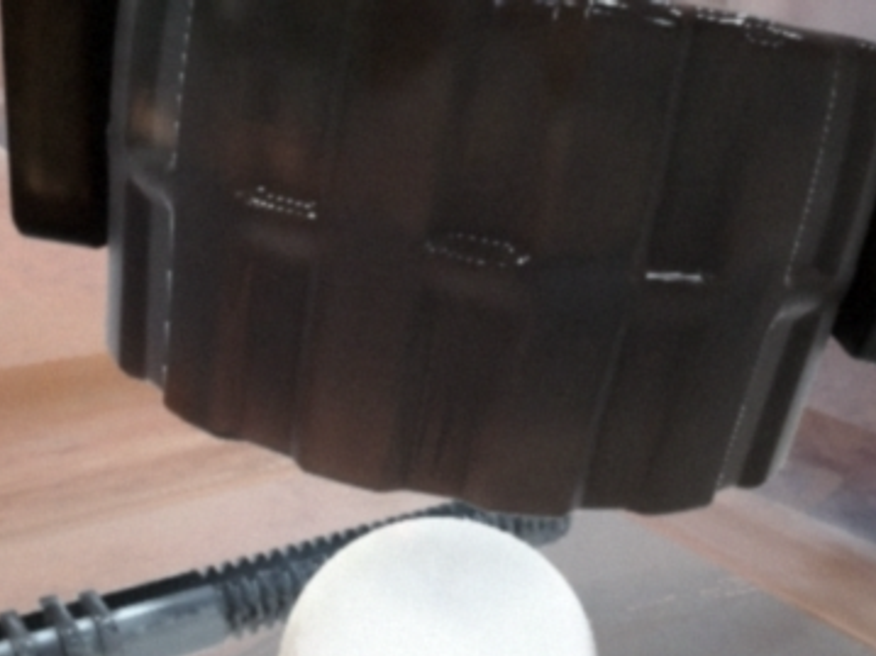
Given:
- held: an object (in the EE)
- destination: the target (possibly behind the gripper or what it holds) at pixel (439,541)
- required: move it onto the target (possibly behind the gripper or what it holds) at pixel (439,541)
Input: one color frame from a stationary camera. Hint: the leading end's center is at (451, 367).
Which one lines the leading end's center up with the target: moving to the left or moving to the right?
left
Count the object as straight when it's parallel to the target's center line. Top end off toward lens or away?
away
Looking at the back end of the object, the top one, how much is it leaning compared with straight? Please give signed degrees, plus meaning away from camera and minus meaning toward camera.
+3°
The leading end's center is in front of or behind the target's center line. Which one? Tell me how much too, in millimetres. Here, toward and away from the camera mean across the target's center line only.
3.9 mm in front
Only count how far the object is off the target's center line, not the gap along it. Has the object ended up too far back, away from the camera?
No
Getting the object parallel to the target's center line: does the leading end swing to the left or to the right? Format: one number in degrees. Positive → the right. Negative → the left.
9
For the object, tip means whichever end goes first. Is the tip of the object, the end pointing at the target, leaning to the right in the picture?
No
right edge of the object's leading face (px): (774, 422)
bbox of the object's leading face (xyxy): [105, 269, 784, 528]
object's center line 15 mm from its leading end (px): (482, 198)
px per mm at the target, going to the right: 9.4
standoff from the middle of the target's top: 20.8 mm
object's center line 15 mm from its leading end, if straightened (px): (455, 197)
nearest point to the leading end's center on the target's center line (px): (443, 352)
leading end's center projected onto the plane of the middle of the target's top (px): (446, 560)
